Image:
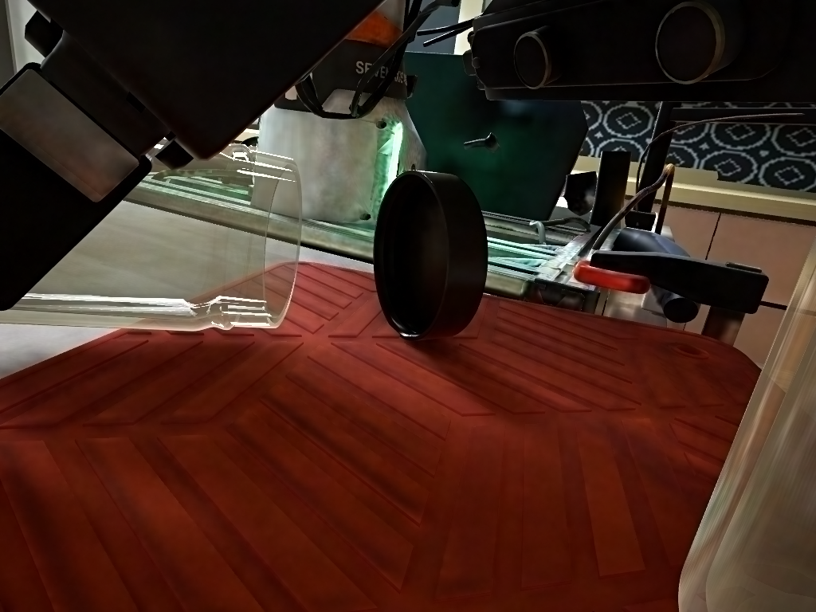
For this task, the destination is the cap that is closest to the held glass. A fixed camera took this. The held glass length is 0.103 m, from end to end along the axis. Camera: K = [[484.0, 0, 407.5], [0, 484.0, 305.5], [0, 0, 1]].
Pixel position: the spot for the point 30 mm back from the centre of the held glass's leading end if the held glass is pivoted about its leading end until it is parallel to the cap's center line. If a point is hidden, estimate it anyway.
(151, 243)

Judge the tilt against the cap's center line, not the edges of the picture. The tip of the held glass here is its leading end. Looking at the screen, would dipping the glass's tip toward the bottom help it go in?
No

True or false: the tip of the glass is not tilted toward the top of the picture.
True

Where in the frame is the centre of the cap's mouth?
(405, 257)

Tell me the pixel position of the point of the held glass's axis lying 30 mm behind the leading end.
(152, 228)

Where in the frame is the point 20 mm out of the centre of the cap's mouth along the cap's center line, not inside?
(342, 257)

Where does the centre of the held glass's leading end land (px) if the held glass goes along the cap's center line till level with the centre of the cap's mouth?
(405, 245)

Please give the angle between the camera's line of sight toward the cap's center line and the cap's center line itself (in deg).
63.5 degrees

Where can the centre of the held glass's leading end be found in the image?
(279, 244)

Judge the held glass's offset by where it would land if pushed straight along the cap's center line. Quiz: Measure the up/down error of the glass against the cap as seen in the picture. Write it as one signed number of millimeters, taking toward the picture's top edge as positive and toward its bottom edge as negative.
+3.5 mm

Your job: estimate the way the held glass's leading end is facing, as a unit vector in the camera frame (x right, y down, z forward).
[0.89, 0.07, 0.46]
